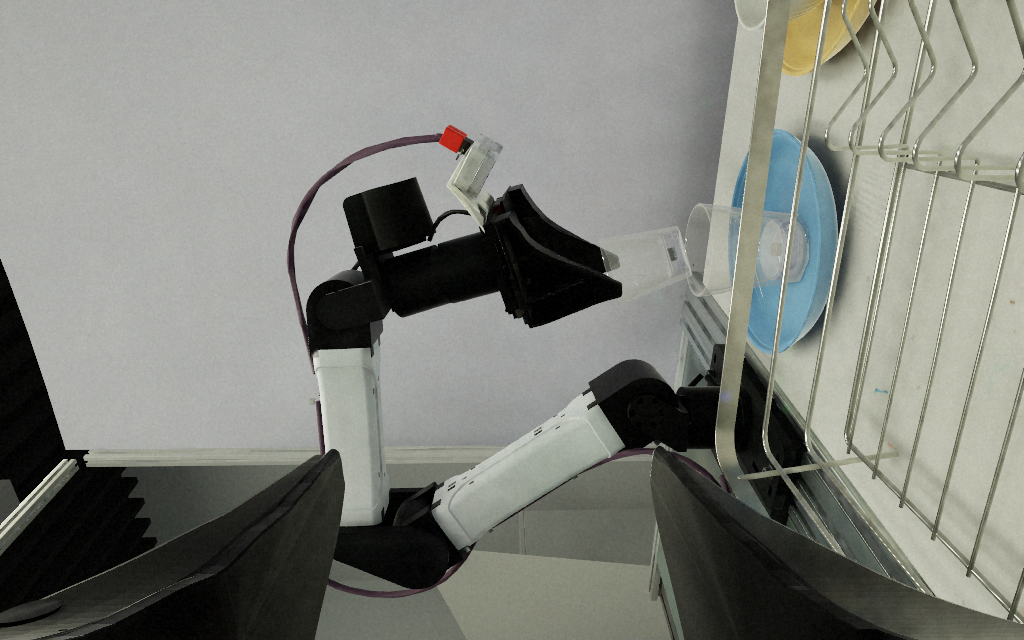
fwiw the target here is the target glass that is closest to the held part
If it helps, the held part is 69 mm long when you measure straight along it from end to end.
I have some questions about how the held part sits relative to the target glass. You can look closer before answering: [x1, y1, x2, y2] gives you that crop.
[580, 170, 750, 340]
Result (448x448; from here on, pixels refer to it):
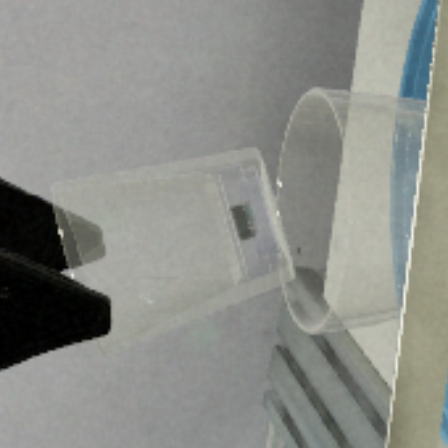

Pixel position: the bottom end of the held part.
(276, 212)

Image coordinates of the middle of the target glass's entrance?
(310, 211)

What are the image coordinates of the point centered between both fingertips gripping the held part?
(97, 250)

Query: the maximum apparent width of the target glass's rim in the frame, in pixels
233

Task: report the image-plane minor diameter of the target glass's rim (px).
70

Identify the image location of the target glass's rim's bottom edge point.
(308, 327)

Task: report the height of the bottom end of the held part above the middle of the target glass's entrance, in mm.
11.2

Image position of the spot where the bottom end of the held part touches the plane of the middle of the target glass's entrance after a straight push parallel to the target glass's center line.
(309, 212)

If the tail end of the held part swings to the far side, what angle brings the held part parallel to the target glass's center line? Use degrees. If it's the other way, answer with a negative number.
-14

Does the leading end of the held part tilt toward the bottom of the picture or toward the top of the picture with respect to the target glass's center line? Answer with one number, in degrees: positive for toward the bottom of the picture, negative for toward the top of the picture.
-16

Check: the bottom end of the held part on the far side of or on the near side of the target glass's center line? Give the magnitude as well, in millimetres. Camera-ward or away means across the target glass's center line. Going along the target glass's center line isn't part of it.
Hard to tell from this view: probably between 8.0 mm to the near side and 5.0 mm to the far side. I'd look again from closer, or from another side.
